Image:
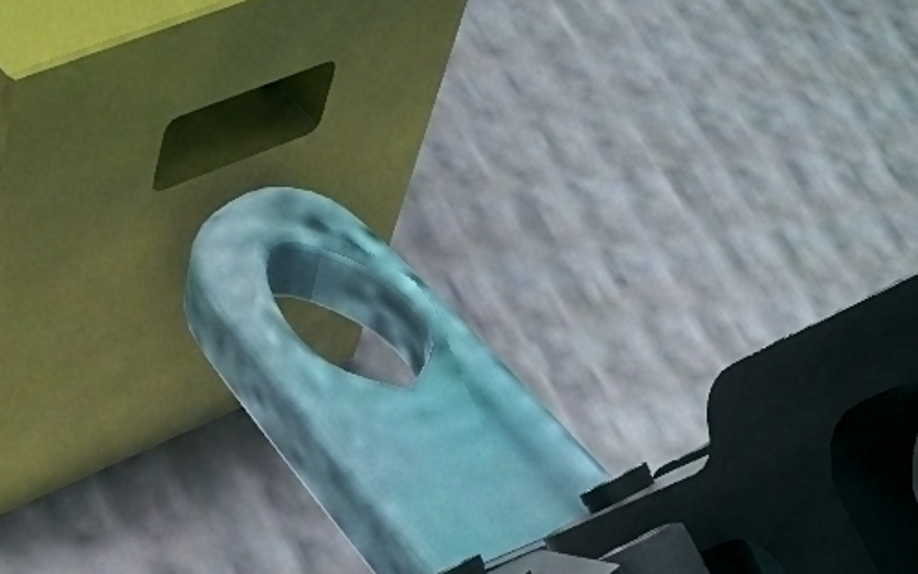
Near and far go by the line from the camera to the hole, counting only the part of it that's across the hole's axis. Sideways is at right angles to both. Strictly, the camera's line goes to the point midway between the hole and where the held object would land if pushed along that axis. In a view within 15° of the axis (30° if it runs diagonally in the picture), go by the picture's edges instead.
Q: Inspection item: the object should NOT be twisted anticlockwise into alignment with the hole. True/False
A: True
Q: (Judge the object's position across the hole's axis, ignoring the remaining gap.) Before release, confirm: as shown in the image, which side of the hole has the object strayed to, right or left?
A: Left
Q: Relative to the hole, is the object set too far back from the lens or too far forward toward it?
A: Too far back from the lens, 1.5 mm.
